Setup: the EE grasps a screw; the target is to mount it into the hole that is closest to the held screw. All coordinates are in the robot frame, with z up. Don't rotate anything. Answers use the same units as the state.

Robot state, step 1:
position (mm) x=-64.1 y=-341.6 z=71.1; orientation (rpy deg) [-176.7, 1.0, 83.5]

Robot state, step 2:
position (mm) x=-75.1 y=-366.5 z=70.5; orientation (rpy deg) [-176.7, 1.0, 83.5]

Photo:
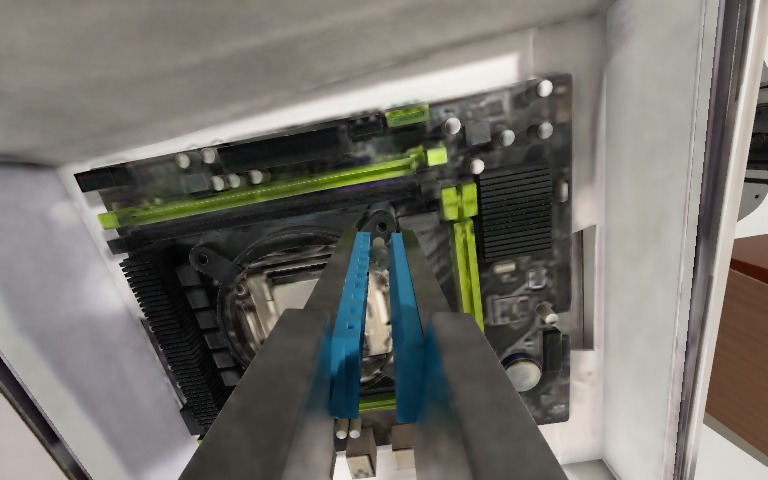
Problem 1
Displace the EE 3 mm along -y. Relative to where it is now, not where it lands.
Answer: x=0.0 y=-3.0 z=0.0
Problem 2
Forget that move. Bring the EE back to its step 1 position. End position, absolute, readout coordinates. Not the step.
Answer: x=-64.1 y=-341.6 z=71.1
